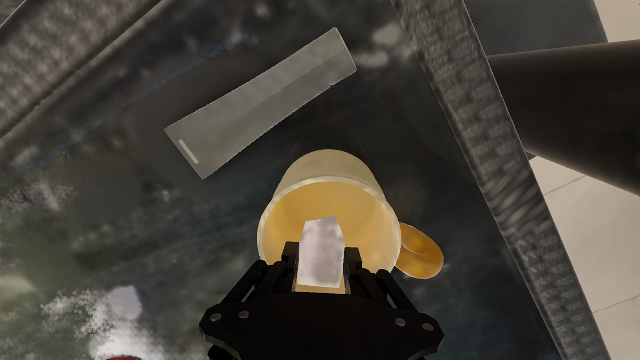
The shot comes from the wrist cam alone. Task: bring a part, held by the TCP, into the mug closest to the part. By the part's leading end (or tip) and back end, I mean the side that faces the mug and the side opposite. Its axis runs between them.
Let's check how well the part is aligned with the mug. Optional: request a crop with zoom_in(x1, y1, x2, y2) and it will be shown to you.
zoom_in(230, 70, 520, 360)
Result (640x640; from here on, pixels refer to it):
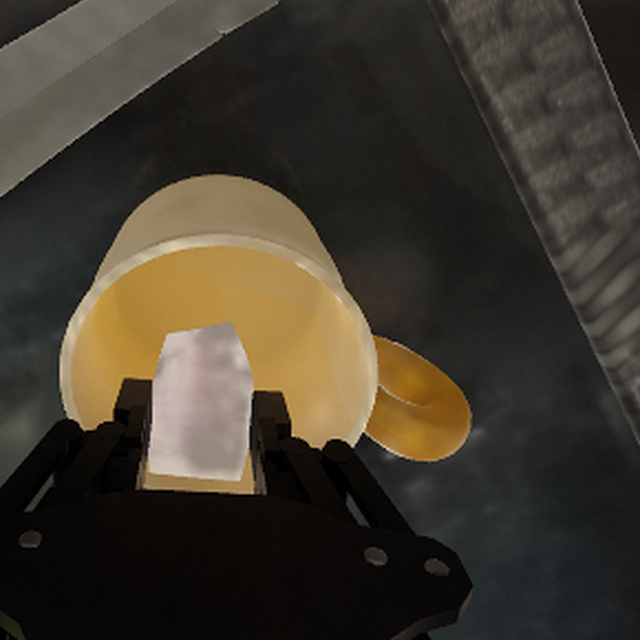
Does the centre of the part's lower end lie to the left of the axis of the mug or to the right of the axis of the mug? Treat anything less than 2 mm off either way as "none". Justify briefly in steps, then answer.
Leading end at (204, 389), mug at (217, 386)
Gap along the axis ≈ 4.0 mm
Pushed straight in, it lands at (204, 381)
Its miss has a component of 13.0 px left
Scale that way ≈ 3.45 px/mm
Offset = 13.0 / 3.45 = 3.8 mm
So: left
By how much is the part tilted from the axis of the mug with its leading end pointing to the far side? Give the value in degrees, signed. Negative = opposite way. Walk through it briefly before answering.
Leading end at (204, 389)
10 mm back along its center line: (203, 414)
If it were straight, that would be at (203, 410)
The difference has a component of 4.8 px to the far side
At about 3.14 px/mm, that's 4.8 / 3.14 = 1.5 mm
Its back end leans asin(1.5 / 10) = 9° that way, so its leading end points to the near side
So: -9
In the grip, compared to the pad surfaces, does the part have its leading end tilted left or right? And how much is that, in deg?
Can't tell exactly from this view: probably between 26° left and 13° right. A closer look or another angle would help.
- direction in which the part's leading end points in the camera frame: [0.03, -0.48, 0.87]
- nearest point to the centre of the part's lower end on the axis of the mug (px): (217, 394)
